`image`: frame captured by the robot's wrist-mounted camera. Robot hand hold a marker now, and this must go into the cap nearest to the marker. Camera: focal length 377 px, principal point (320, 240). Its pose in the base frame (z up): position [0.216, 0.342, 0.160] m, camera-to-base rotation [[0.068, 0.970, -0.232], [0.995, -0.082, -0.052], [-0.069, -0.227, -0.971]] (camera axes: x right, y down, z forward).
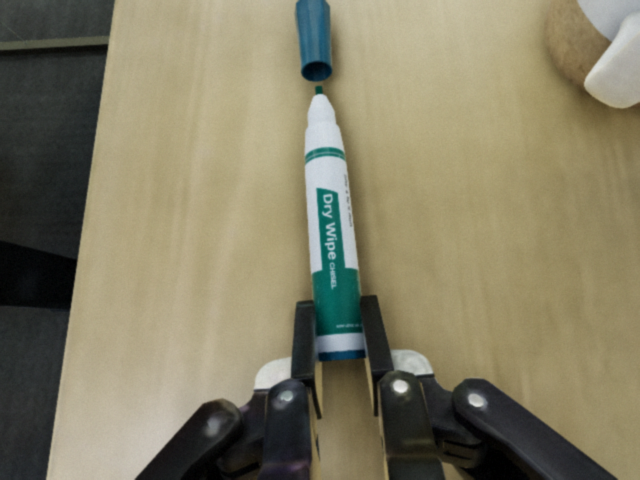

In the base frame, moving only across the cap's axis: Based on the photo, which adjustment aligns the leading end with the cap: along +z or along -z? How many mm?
+z, 2.1 mm
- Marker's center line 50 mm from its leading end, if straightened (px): (326, 187)
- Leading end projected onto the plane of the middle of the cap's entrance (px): (317, 74)
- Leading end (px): (318, 86)
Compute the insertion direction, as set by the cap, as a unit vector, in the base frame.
[-1.00, 0.00, -0.01]
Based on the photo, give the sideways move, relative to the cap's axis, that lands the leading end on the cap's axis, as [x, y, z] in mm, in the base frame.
[0.0, -0.4, 2.1]
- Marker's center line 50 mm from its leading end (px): (327, 184)
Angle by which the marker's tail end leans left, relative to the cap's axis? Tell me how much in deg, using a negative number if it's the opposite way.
0
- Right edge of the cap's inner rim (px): (330, 70)
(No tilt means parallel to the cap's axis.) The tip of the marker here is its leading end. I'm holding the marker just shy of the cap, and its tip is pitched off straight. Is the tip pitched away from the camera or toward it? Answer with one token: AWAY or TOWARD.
AWAY
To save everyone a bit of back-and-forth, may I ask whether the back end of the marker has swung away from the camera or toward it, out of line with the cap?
Toward
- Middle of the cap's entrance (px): (316, 71)
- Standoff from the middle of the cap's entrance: 6.2 mm
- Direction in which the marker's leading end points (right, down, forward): [-0.07, -0.95, 0.30]
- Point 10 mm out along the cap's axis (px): (318, 90)
